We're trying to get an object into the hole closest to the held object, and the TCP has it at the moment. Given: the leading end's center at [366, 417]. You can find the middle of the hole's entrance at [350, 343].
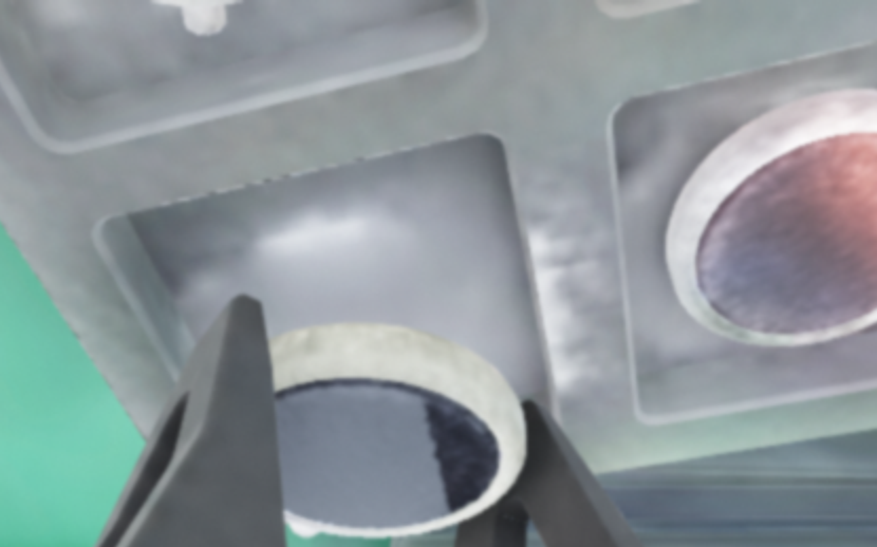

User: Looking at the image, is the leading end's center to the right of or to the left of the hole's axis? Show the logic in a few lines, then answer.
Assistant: Leading end at [366, 417], hole at [350, 343]
Gap along the axis ≈ 20.6 mm
Pushed straight in, it lands at [367, 322]
Its miss has a component of 16.1 px right
Scale that way ≈ 6.19 px/mm
Offset = 16.1 / 6.19 = 2.6 mm
Answer: Right

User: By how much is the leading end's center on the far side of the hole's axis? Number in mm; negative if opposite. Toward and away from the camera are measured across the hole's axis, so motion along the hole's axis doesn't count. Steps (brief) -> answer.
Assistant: Leading end at [366, 417], hole at [350, 343]
Gap along the axis ≈ 20.6 mm
Pushed straight in, it lands at [367, 322]
Its miss has a component of 21.3 px to the near side
Scale that way ≈ 4.59 px/mm
Offset = 21.3 / 4.59 = 4.6 mm
Answer: -4.6

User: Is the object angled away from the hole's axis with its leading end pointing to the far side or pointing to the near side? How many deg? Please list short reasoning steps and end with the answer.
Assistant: If it were straight, the object would be seen about 47° from end-on
It's seen about 54° from end-on
Its tail end leans 54 - 47 = 7° to the far side, so its leading end points to the near side
Answer: Near side, 7°

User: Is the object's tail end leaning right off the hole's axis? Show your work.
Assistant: Leading end at [366, 417]
10 mm back along its center line: [363, 474]
If it were straight, that would be at [366, 470]
The difference has a component of 2.9 px left
At about 7.18 px/mm, that's 2.9 / 7.18 = 0.4 mm
Its tail end leans asin(0.4 / 10) = 2° that way, so its leading end points right
Answer: No
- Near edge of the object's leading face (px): [368, 314]
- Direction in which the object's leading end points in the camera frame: [0.04, -0.81, 0.59]
